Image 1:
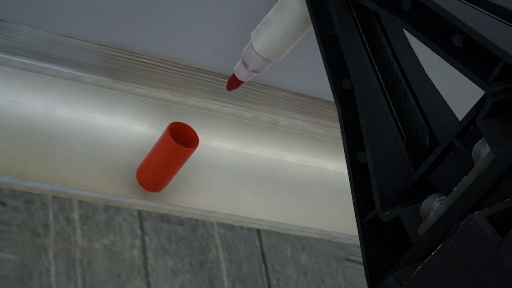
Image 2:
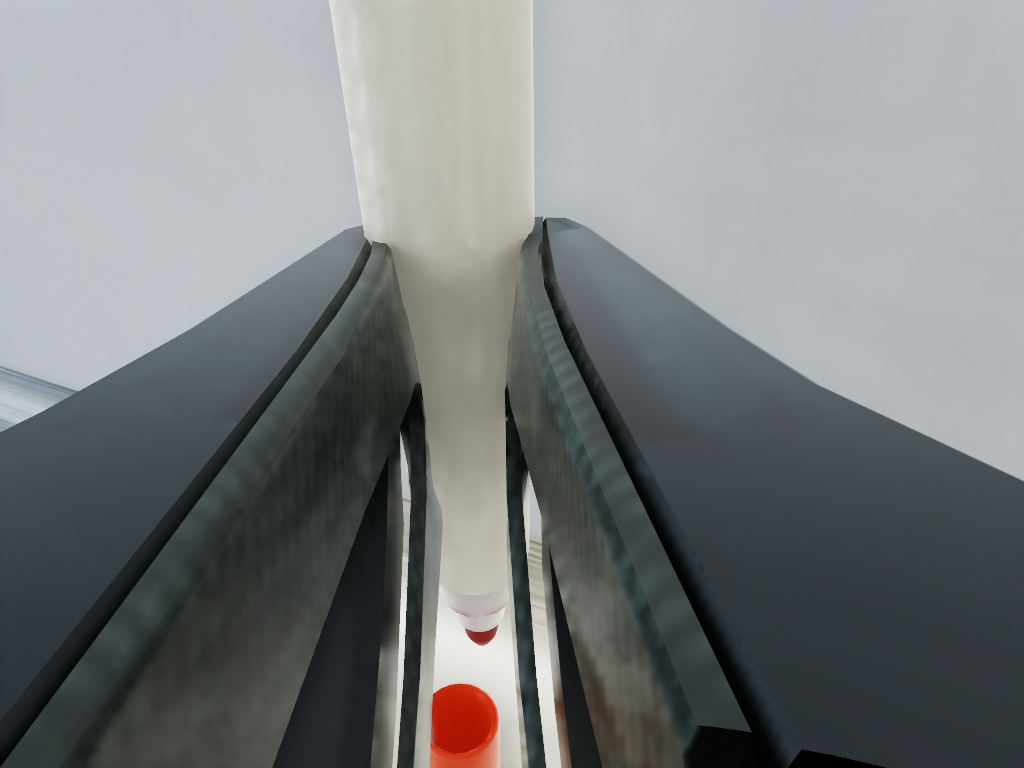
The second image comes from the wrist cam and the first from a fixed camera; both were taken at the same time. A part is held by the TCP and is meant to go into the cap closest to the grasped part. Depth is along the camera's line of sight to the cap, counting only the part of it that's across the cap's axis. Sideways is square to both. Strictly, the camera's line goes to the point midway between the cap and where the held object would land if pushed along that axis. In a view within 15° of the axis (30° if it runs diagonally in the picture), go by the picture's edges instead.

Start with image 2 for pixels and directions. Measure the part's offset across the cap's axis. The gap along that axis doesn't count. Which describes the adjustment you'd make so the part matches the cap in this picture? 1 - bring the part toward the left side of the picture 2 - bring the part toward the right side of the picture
1

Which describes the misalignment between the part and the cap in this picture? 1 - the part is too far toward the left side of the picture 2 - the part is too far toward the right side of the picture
2

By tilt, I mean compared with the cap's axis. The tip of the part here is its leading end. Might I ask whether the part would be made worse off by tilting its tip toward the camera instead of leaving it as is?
No

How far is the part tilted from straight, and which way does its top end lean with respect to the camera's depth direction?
3.2 degrees, top end toward the camera

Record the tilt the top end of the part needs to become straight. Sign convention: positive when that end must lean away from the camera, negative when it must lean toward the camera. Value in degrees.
3.2°
